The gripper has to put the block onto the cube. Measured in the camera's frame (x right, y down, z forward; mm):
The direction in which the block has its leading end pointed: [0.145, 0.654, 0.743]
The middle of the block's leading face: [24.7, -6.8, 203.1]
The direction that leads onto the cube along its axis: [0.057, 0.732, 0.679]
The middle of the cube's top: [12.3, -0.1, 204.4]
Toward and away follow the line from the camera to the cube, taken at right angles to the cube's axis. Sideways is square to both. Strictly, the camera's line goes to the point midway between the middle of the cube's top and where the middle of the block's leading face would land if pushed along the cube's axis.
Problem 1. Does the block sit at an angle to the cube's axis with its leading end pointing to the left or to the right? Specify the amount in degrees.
right, 5°
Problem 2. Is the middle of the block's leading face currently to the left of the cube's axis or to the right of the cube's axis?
right
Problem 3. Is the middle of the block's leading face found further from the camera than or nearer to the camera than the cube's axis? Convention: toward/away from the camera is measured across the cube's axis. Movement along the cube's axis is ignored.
further
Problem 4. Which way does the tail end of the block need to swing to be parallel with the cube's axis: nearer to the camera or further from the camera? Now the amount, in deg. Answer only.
further, 6°
